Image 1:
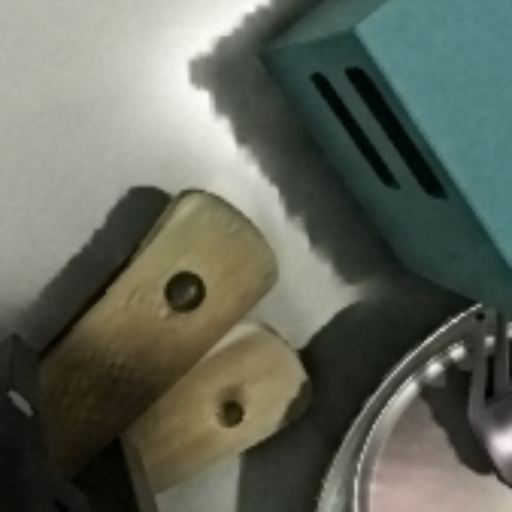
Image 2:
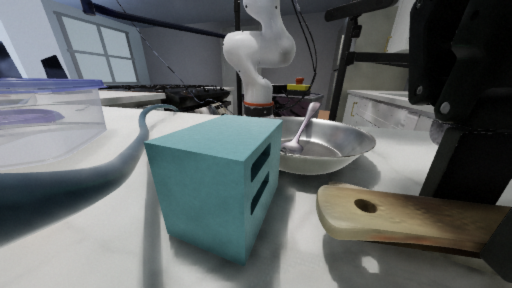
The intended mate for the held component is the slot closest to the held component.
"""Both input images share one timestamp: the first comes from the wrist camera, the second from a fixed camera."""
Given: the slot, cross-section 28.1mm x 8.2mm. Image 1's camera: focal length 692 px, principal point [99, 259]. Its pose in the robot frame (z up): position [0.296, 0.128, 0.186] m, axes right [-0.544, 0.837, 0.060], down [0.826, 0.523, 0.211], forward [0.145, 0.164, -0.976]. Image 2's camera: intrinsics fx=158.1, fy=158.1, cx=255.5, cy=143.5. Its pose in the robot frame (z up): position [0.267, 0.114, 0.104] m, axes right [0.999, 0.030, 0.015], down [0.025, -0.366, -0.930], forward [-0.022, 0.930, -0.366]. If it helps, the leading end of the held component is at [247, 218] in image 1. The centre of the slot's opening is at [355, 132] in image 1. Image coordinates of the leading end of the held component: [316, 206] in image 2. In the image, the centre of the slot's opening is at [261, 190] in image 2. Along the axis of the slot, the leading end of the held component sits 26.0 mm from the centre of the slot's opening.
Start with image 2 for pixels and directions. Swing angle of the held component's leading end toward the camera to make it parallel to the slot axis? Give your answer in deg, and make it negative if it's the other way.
-4.9
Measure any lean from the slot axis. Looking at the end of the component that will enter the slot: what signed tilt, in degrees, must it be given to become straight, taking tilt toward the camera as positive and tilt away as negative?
-4.9°
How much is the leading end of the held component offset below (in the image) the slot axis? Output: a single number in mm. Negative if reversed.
1.1
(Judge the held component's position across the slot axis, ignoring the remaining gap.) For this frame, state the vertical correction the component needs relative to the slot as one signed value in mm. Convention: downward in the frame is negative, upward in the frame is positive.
+1.1 mm
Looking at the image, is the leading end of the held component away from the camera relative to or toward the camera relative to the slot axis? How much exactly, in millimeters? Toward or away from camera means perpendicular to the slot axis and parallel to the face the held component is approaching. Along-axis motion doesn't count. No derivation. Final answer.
Away, 2.5 mm
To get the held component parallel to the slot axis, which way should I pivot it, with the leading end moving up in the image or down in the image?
Up
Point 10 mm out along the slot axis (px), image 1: [313, 164]
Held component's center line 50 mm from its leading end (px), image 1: [74, 393]
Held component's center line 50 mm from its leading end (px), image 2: [453, 225]
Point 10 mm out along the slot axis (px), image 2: [281, 195]
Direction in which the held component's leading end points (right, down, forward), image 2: [-0.98, -0.06, 0.21]
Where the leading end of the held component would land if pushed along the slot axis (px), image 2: [261, 192]
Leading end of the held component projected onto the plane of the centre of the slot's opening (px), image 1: [353, 136]
